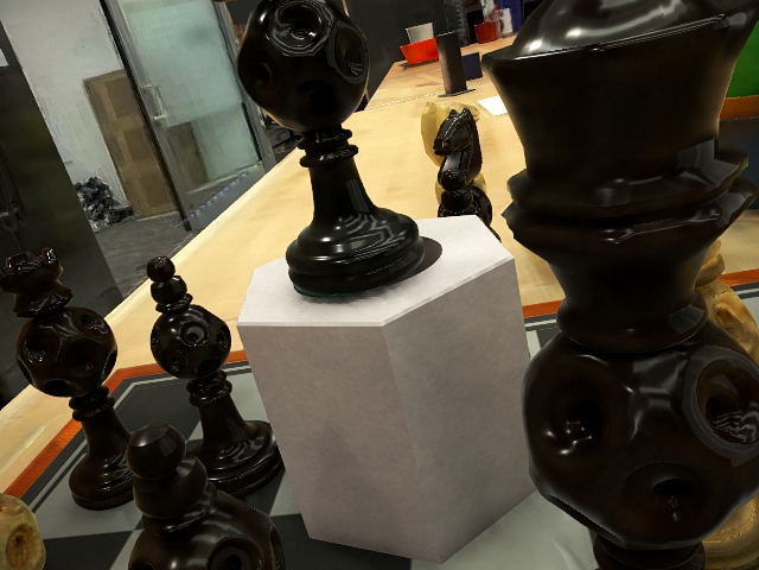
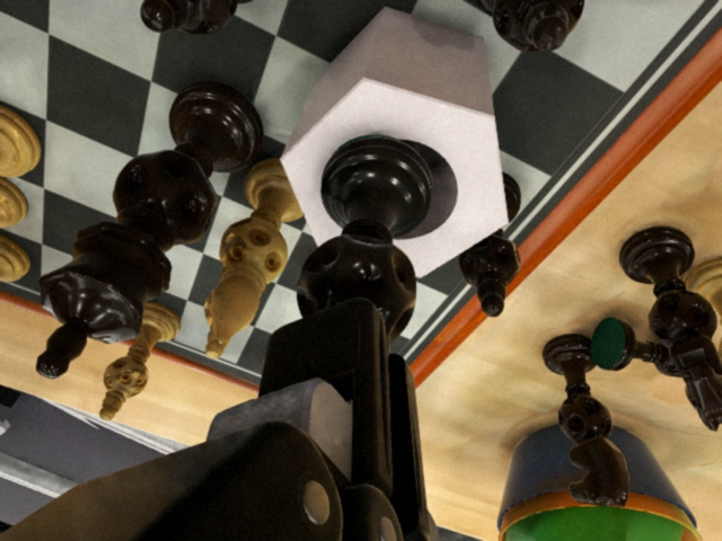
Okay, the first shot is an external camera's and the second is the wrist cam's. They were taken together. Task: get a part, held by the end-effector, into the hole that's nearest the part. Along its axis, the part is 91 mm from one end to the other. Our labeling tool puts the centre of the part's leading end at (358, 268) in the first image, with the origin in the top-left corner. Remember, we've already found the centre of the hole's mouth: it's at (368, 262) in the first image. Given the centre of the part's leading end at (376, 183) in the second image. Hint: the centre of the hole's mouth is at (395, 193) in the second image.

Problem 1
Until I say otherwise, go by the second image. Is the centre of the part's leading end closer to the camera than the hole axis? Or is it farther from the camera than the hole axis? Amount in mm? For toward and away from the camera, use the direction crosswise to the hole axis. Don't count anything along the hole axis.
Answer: 3.3 mm closer

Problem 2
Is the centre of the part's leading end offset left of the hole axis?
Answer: yes

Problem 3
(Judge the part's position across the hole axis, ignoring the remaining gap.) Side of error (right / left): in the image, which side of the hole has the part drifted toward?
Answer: Left
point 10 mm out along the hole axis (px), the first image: (359, 223)
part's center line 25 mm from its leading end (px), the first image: (330, 161)
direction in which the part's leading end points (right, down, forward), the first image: [0.23, 0.90, 0.36]
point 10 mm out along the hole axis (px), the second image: (393, 212)
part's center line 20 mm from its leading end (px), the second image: (369, 224)
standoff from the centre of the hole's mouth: 1.5 mm
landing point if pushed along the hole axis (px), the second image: (377, 180)
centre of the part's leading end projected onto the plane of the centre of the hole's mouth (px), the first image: (360, 274)
